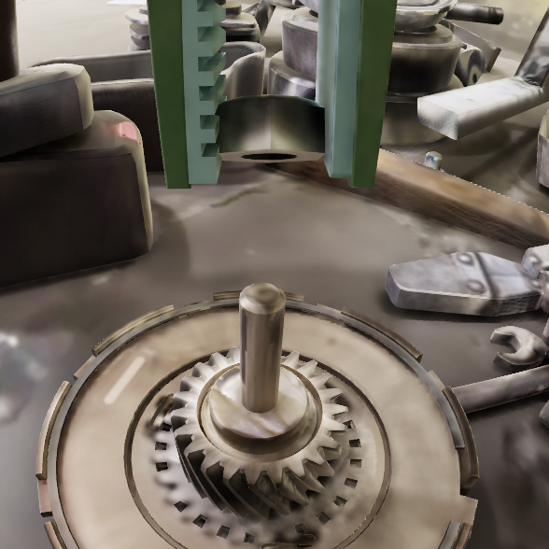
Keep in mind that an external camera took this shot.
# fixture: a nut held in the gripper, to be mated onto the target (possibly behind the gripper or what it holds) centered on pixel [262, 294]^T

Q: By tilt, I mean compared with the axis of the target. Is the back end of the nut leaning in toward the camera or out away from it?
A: away
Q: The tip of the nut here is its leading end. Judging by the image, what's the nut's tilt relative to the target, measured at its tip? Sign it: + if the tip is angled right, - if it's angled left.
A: 3°
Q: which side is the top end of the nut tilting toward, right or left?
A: left
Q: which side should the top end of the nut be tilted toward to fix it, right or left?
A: right
